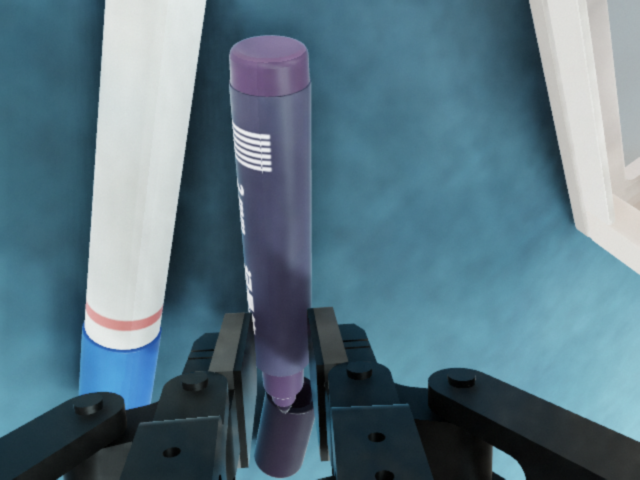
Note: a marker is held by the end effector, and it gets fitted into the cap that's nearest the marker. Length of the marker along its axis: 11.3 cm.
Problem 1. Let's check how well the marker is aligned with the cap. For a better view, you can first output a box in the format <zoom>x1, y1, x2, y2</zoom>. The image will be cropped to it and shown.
<zoom>180, 320, 340, 480</zoom>
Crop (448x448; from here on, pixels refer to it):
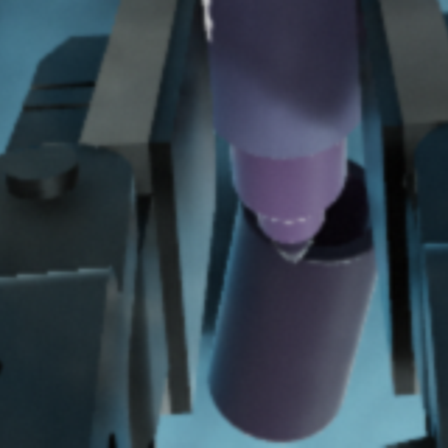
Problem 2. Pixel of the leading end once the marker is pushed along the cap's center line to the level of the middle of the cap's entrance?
(291, 261)
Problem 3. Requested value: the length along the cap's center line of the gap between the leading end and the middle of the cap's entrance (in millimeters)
0.8
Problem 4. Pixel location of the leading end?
(293, 256)
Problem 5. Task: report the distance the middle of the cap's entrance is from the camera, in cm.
20.3 cm
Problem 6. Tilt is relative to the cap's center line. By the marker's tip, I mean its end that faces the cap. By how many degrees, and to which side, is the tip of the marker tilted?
9° to the right
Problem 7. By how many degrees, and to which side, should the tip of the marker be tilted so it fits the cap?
9° to the left
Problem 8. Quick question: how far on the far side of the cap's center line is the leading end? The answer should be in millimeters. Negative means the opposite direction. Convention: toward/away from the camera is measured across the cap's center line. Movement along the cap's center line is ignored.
-9.5
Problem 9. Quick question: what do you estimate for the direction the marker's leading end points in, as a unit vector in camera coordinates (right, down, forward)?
[-0.01, 0.80, 0.60]
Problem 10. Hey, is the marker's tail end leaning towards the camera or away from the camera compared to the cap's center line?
Towards
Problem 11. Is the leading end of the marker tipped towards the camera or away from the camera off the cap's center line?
Away
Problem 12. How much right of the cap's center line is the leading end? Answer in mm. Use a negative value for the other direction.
-1.4
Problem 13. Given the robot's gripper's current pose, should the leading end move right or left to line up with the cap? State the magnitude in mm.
1.4 mm right
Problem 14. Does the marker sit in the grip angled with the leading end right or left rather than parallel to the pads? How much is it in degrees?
1° left
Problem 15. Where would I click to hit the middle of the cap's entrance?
(317, 202)
